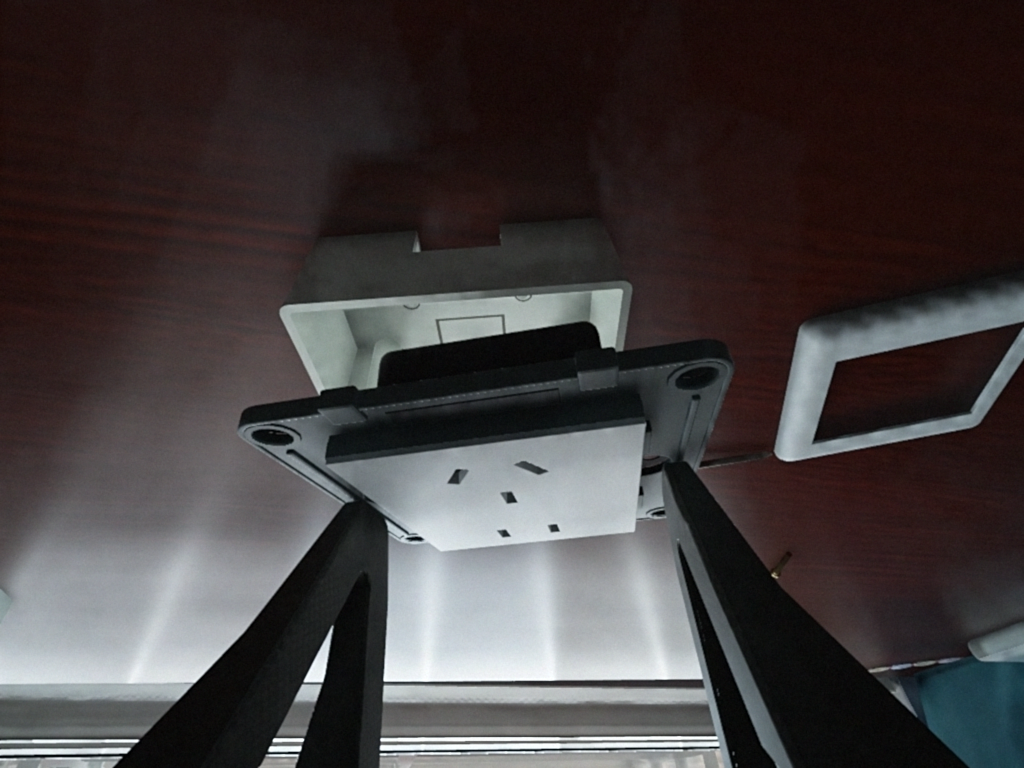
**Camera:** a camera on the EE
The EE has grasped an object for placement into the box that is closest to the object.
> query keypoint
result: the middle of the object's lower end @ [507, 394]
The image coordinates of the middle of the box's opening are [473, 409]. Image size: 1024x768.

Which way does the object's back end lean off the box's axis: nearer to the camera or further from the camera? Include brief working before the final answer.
If it were straight, the object would be seen about 47° from end-on
It's seen about 59° from end-on
Its back end leans 59 - 47 = 12° further from the camera, so its leading end points nearer to the camera
=> further
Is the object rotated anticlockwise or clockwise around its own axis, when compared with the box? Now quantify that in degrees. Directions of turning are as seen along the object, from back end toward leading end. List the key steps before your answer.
Across its leading end, its midline runs from [421, 406] to [598, 381]
Matched to the box, that would run from [417, 400] to [597, 388]
So it's rolled about 8° anticlockwise
=> 8° anticlockwise
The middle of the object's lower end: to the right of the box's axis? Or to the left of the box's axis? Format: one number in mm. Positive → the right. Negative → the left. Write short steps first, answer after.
Leading end at [507, 394], box at [473, 409]
Gap along the axis ≈ 17.8 mm
Pushed straight in, it lands at [504, 346]
Its miss has a component of 32.6 px to the right
Scale that way ≈ 3.43 px/mm
Offset = 32.6 / 3.43 = 9.5 mm
=> 9.5
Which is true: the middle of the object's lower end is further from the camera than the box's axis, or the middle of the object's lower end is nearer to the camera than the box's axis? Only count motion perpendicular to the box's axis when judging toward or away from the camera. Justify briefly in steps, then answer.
Leading end at [507, 394], box at [473, 409]
Gap along the axis ≈ 17.8 mm
Pushed straight in, it lands at [504, 346]
Its miss has a component of 62.2 px nearer to the camera
Scale that way ≈ 2.39 px/mm
Offset = 62.2 / 2.39 = 26.0 mm
=> nearer
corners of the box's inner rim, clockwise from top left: [287, 312], [624, 287], [597, 475], [372, 491]
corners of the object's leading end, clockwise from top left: [379, 348], [593, 314], [601, 428], [450, 447]
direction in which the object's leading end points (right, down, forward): [-0.05, -0.85, 0.53]
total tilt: 12°
